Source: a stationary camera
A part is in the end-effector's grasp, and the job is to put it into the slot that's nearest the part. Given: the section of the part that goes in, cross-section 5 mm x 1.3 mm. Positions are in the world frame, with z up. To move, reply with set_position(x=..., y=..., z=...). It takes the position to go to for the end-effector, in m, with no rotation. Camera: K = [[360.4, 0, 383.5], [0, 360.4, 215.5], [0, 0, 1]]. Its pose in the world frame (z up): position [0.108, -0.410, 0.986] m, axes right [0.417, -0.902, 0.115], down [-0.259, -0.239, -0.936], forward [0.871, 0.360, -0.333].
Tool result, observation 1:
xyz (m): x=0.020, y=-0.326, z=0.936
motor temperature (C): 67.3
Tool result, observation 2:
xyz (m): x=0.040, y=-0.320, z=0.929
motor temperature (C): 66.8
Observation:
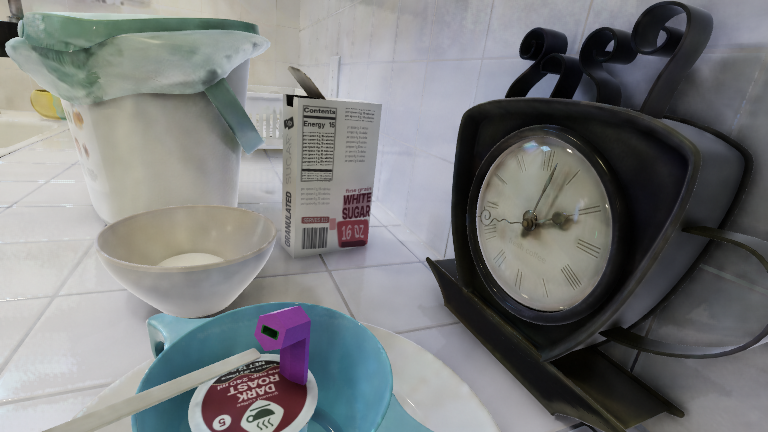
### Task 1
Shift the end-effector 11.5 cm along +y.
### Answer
set_position(x=0.040, y=-0.205, z=0.929)

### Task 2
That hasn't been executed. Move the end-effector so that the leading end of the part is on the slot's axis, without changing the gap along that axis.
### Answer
set_position(x=0.043, y=-0.323, z=0.937)
